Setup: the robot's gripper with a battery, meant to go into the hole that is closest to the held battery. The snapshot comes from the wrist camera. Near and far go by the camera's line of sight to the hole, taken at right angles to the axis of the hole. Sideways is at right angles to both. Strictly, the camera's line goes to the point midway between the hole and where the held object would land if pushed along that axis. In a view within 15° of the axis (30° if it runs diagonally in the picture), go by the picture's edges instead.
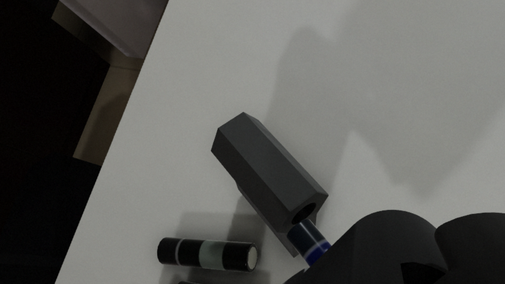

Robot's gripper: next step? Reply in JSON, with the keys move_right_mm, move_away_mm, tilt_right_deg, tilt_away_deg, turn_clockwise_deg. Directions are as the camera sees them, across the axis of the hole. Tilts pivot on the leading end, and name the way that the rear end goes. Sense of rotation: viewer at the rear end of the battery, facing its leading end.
{"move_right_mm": 5.0, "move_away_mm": 4.9, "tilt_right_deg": 1, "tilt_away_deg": 0, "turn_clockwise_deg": 0}
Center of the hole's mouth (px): (303, 213)
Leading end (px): (296, 226)
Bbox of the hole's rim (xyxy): [291, 202, 316, 224]
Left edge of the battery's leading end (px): (284, 235)
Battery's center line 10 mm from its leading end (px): (313, 247)
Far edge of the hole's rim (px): (306, 217)
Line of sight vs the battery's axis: 73°
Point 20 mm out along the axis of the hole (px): (340, 255)
